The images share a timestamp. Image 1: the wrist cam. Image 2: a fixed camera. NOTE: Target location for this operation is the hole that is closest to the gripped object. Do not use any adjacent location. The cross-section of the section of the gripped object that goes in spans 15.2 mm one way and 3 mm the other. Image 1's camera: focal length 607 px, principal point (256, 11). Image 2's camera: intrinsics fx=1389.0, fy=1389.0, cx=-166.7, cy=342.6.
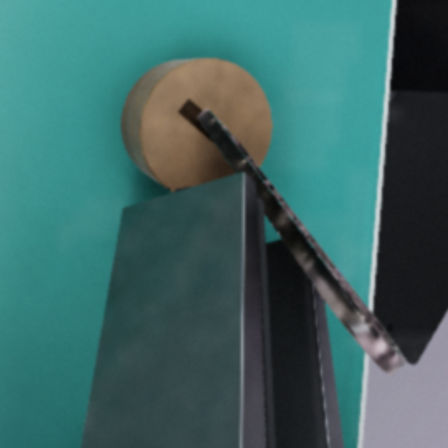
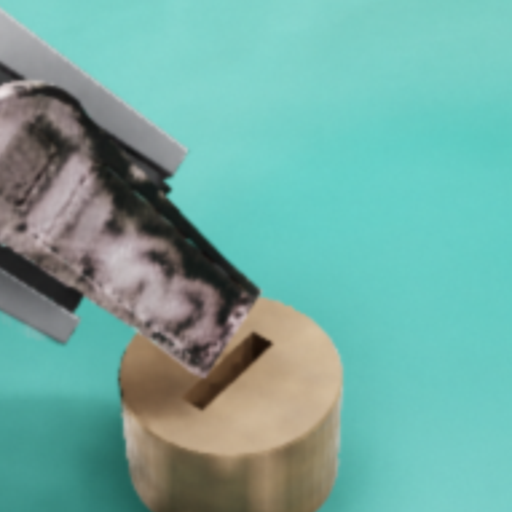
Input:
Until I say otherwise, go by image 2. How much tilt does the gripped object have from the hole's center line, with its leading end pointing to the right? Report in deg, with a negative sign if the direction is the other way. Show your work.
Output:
Leading end at (227, 332)
30 mm back along its center line: (101, 228)
If it were straight, that would be at (221, 169)
The difference has a component of 122.7 px to the left
At about 8.2 px/mm, that's 122.7 / 8.2 = 15.0 mm
Its back end leans asin(15.0 / 30) = 30° that way, so its leading end points to the right
=> +30

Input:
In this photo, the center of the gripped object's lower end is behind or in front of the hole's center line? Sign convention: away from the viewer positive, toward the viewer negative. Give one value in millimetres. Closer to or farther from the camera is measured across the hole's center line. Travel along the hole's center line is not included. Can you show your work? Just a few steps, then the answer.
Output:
Image 2: leading end at (227, 332), hole at (227, 370)
Image 1: leading end at (219, 130), hole at (209, 128)
Let g be the gap along the axis, d the offset away from image 2's camera, and s the offset to the right in image 2
s ≈ 0.1 mm
In image 2 it looks 5.3 mm out along the axis: 0.65 g + 0.76 d = 5.3
In image 1 it looks 2.1 mm out along the axis: 0.34 g - 0.91 d - 0.24 s = 2.1
Solving: g = 7.6 mm, d = 0.5 mm
=> +0.5

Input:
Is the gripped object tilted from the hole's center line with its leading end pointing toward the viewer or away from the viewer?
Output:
Away

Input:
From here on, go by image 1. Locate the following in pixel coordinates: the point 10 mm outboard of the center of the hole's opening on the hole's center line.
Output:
(225, 132)

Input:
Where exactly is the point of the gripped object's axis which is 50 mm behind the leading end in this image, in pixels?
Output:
(367, 331)

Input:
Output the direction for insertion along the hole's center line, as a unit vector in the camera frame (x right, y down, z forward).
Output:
[-0.40, 0.09, 0.91]

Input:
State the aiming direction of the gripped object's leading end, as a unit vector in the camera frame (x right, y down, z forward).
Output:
[-0.48, -0.43, 0.77]

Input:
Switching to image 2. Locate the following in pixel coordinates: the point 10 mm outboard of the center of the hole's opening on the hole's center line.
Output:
(226, 323)

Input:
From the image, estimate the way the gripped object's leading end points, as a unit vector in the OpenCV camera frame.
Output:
[0.70, 0.43, 0.57]

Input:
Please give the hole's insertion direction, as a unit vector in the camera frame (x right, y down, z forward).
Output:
[0.23, 0.67, 0.71]

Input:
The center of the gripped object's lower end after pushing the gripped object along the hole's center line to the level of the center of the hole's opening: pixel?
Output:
(228, 367)

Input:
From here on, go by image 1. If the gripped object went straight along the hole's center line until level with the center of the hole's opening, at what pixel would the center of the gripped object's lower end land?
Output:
(207, 127)
